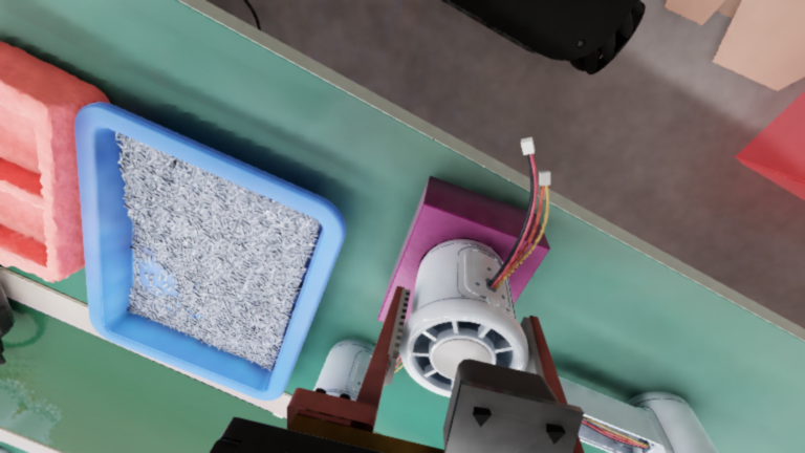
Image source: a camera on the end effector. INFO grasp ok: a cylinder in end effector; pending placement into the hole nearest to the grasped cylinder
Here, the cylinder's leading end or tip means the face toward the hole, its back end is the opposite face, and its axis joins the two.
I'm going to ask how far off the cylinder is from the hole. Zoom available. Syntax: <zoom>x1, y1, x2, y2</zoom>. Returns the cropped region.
<zoom>330, 200, 540, 410</zoom>
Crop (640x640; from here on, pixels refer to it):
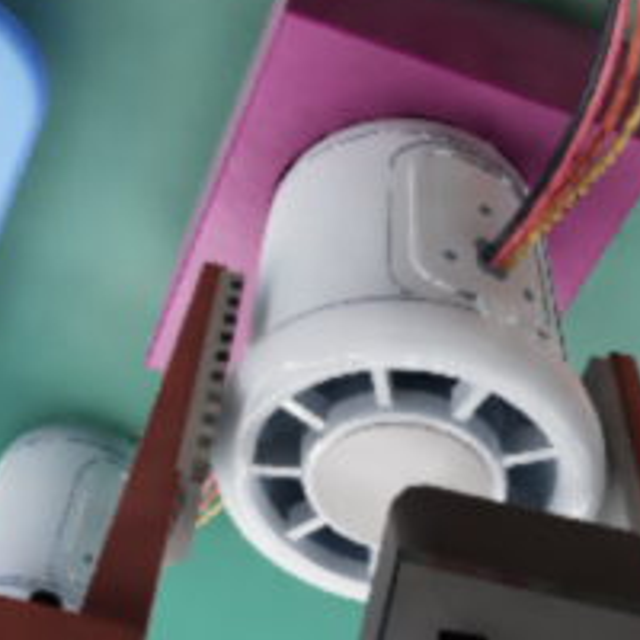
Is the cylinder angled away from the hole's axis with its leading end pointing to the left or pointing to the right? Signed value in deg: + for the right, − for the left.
0
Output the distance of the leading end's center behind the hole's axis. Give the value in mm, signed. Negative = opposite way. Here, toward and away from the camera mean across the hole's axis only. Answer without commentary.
-3
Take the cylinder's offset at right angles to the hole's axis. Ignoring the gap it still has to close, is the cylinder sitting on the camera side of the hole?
Yes
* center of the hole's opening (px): (399, 230)
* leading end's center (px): (401, 222)
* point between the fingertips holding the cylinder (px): (402, 355)
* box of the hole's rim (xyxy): [266, 114, 536, 335]
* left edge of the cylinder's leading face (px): (277, 219)
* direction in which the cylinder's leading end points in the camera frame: [0.14, -0.48, 0.87]
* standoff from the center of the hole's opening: 1 mm
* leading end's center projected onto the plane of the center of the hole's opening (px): (402, 219)
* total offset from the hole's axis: 3 mm
